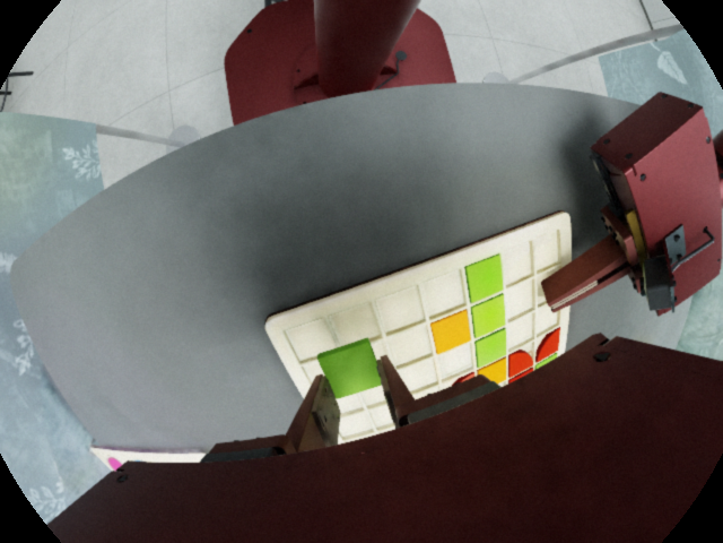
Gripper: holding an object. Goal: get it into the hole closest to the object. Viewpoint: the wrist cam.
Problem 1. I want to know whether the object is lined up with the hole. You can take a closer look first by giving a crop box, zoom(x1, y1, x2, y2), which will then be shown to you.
zoom(270, 280, 430, 440)
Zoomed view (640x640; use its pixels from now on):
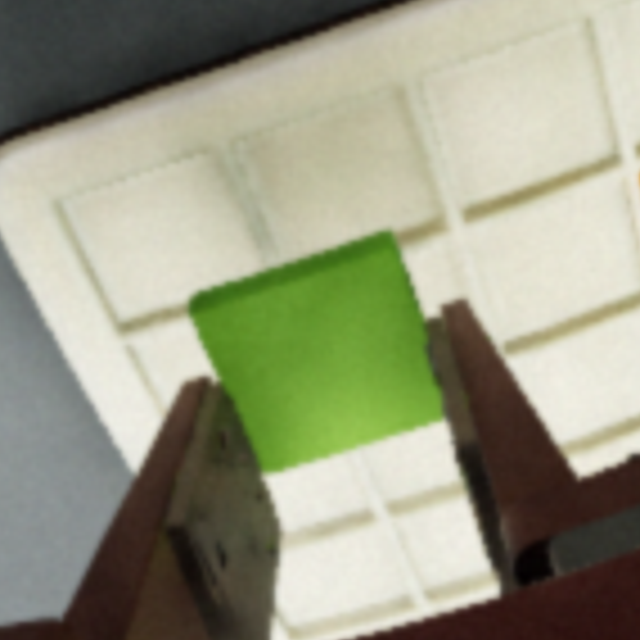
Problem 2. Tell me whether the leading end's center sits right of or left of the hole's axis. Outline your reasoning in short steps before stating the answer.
Leading end at [325, 349], hole at [344, 187]
Gap along the axis ≈ 34.6 mm
Pushed straight in, it lands at [304, 210]
Its miss has a component of 43.2 px left
Scale that way ≈ 6.64 px/mm
Offset = 43.2 / 6.64 = 6.5 mm
So: Left
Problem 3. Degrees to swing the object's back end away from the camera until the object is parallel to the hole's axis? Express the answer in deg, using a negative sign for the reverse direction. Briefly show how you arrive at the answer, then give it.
If it were straight, the object would be seen about 38° from end-on
It's seen about 30° from end-on
Its back end leans 38 - 30 = 8° toward the camera, so its leading end points away from the camera
So: 8
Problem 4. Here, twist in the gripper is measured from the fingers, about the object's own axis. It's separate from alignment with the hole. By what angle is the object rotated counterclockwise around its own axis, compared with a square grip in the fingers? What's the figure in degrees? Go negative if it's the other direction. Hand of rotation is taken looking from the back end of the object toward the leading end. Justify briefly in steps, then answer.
Across its leading end, its midline runs from [227, 380] to [424, 316]
Square in the fingers, that would run from [226, 378] to [425, 318]
So it's rolled about 2° counterclockwise
So: 2
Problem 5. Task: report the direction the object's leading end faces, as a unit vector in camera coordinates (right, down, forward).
[-0.08, -0.18, 0.98]
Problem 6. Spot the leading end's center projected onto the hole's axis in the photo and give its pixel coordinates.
[373, 323]
